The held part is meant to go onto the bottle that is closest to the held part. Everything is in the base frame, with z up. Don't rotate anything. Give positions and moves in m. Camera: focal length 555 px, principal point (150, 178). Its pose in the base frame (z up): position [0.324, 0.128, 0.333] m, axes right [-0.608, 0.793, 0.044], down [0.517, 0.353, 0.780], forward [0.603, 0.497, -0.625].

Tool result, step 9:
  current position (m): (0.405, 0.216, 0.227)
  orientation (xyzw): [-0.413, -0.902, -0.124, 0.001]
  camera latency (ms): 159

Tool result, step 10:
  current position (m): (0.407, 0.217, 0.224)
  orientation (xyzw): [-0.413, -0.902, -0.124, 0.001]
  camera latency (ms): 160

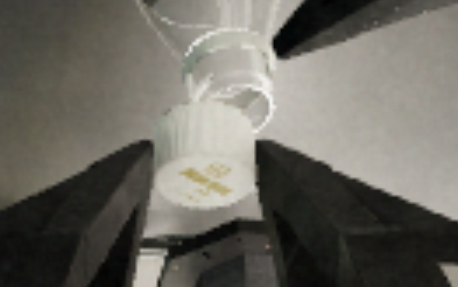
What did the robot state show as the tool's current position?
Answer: (0.407, 0.217, 0.224)

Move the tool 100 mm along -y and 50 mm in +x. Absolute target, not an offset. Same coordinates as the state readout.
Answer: (0.457, 0.117, 0.224)

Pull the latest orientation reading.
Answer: [-0.413, -0.902, -0.124, 0.001]

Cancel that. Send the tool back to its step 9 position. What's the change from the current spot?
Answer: (-0.002, -0.001, 0.003)
